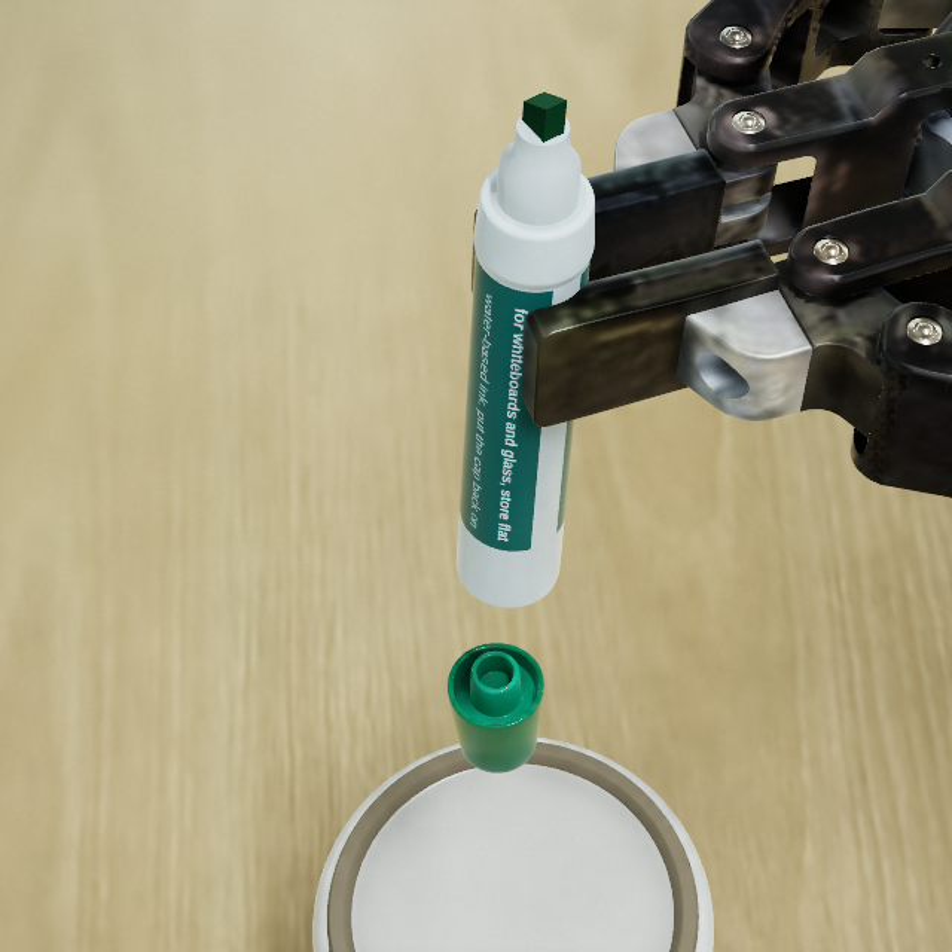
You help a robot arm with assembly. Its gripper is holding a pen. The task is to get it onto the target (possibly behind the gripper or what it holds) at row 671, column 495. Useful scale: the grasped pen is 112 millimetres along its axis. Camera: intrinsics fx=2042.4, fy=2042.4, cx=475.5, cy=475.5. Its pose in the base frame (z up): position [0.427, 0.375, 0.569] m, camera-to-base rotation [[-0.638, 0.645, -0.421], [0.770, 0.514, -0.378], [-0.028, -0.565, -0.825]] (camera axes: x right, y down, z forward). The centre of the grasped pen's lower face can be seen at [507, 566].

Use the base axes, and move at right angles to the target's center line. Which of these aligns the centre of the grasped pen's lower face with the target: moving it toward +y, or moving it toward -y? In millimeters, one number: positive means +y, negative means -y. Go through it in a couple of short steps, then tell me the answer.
Move to the right ≈ -3.0 mm, along [-0.66, 0.76, 0.00]
Move further from the camera ≈ -1.1 mm, along [-0.76, -0.66, 0.00]
y: -3.0 × 0.76 + -1.1 × -0.66 = -1.6 mm
So: -1.6
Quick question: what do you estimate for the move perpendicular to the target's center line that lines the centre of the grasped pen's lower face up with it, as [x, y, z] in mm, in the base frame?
[2.8, -1.5, 0.0]
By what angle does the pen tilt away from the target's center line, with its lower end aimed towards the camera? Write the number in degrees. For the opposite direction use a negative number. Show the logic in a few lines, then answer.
If it were straight, the pen would be seen about 32° from end-on
It's seen about 34° from end-on
Its rear end leans 34 - 32 = 2° further from the camera, so its lower end points nearer to the camera
So: 2
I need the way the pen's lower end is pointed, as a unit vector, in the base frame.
[0.06, -0.03, -1.00]
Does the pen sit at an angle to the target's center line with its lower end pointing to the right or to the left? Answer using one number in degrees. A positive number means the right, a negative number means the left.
-4
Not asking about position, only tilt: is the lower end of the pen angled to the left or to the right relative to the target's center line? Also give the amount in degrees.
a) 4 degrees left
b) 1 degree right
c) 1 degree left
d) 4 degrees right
a
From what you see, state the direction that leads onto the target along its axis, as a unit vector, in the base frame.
[0.00, 0.00, -1.00]
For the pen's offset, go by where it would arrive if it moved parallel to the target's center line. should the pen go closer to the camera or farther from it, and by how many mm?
closer to the camera, 1.1 mm
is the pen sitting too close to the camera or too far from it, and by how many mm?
too far from the camera, 1.1 mm
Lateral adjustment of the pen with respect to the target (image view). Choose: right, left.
Left
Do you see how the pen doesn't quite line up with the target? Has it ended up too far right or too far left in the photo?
It's ended up too far right.
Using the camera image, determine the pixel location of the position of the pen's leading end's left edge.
[456, 566]
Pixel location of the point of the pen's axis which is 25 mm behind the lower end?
[514, 482]
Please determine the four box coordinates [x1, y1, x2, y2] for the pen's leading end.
[456, 523, 559, 609]
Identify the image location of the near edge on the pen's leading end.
[509, 609]
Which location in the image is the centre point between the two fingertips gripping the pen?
[507, 316]
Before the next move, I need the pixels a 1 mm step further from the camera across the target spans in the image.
4.6
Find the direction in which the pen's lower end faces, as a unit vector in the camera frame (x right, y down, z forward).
[-0.03, 0.59, 0.81]
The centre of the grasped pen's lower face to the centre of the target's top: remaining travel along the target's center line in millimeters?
36.0 mm
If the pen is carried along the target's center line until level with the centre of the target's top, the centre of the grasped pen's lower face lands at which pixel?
[510, 665]
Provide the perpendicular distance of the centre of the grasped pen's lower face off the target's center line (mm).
3.2
